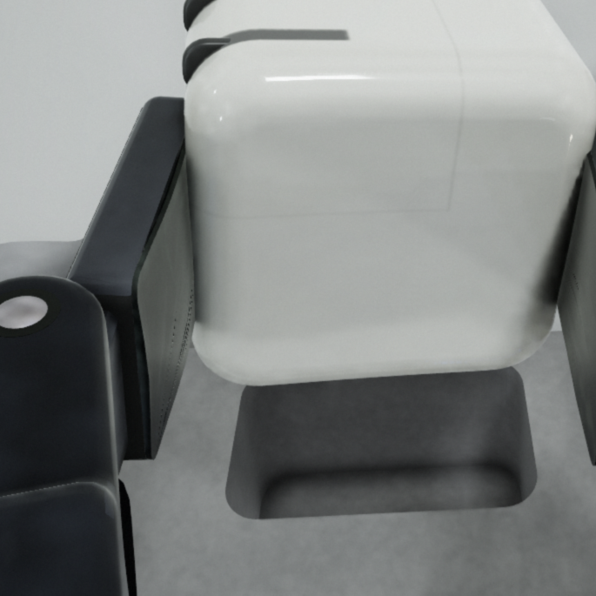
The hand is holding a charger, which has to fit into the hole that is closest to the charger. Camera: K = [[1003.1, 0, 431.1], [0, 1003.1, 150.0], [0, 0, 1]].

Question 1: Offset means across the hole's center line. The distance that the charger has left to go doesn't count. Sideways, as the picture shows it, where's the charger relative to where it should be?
Too far left
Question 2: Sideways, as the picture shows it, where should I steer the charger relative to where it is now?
Further right
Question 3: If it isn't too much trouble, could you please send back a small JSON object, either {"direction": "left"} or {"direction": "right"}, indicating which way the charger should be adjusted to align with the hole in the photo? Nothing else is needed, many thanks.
{"direction": "right"}
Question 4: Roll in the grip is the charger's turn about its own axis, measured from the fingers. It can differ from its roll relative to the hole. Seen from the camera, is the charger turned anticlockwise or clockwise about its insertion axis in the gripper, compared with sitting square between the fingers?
Anticlockwise
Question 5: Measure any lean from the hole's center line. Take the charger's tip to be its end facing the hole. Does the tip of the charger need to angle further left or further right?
Further right
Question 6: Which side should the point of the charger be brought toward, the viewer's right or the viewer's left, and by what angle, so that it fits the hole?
The viewer's right, 7.7°
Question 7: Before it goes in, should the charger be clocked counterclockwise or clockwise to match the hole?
clockwise
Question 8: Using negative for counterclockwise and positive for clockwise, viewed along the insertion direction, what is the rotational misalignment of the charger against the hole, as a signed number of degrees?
-9.3°
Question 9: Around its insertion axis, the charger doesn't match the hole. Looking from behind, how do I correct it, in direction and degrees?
Clockwise by 9.3°
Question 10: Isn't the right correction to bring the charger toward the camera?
No
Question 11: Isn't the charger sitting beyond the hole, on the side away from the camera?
No
